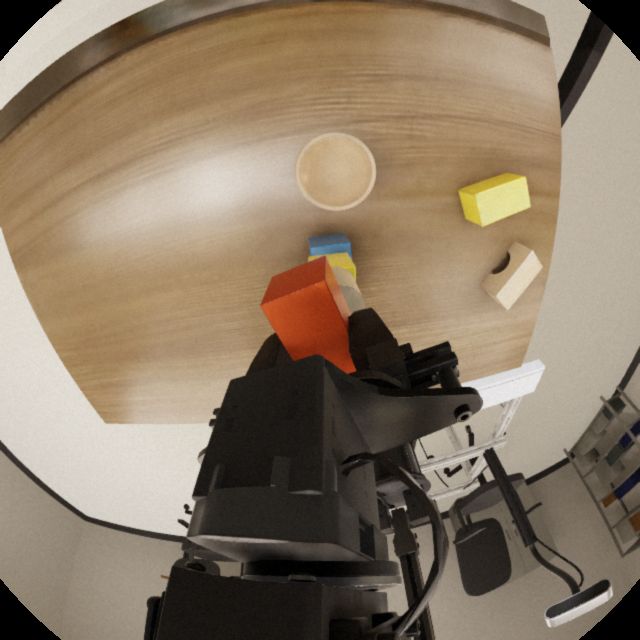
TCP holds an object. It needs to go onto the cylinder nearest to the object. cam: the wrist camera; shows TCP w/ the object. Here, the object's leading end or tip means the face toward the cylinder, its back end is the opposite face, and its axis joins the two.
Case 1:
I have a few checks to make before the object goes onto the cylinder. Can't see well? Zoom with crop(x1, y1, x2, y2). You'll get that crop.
crop(240, 210, 410, 380)
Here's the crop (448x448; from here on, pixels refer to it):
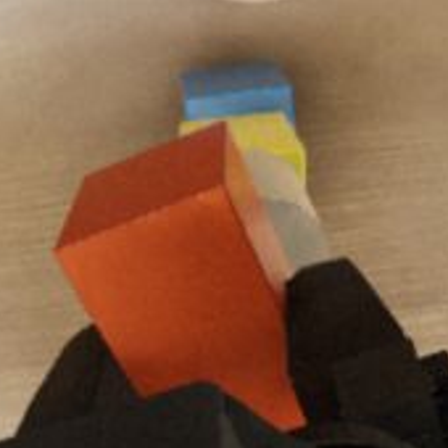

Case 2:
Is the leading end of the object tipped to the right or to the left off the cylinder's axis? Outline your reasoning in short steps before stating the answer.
Leading end at [216, 278]
20 mm back along its center line: [215, 336]
If it were straight, that would be at [226, 335]
The difference has a component of 10.8 px to the left
At about 5.62 px/mm, that's 10.8 / 5.62 = 1.9 mm
Its back end leans asin(1.9 / 20) = 5° that way, so its leading end points to the right
=> Right

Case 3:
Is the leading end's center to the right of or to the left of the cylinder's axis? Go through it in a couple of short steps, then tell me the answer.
Leading end at [216, 278], cylinder at [261, 262]
Gap along the axis ≈ 9.0 mm
Pushed straight on, it lands at [212, 257]
Its miss has a component of 47.0 px to the left
Scale that way ≈ 4.72 px/mm
Offset = 47.0 / 4.72 = 10.0 mm
=> Left

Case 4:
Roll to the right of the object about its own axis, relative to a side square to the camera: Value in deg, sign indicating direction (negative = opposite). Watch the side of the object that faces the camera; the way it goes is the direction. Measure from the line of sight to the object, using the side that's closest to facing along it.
-23

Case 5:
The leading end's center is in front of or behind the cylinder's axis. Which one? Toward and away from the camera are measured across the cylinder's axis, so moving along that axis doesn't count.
In front

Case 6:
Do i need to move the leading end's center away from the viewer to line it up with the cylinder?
Yes
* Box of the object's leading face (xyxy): [81, 117, 332, 406]
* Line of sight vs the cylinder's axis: 30 degrees
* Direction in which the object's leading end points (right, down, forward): [0.01, -0.53, 0.85]
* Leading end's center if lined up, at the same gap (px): [268, 283]
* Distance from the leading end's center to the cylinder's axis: 10.7 mm
